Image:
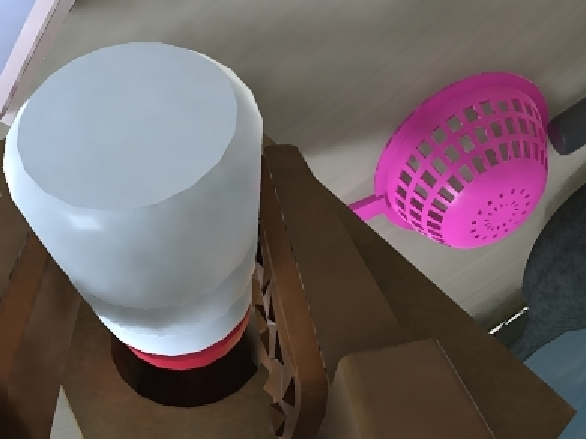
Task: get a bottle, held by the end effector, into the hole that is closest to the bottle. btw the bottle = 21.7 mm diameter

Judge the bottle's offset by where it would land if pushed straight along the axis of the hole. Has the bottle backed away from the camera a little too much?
Yes
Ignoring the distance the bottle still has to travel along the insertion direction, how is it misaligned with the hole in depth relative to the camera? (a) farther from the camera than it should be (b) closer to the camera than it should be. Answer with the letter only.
a
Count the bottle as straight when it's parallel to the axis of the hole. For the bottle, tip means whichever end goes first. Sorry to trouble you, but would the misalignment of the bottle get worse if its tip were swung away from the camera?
Yes
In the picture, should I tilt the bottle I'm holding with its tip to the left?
Yes
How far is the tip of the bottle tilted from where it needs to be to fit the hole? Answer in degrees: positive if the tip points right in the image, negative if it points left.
+2°
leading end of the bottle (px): (181, 306)
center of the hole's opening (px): (187, 336)
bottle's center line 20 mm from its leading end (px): (164, 250)
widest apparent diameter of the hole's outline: 157 px
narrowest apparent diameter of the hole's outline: 132 px
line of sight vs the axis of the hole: 28°
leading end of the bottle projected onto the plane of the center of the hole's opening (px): (184, 320)
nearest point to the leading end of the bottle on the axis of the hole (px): (184, 323)
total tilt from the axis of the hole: 12°
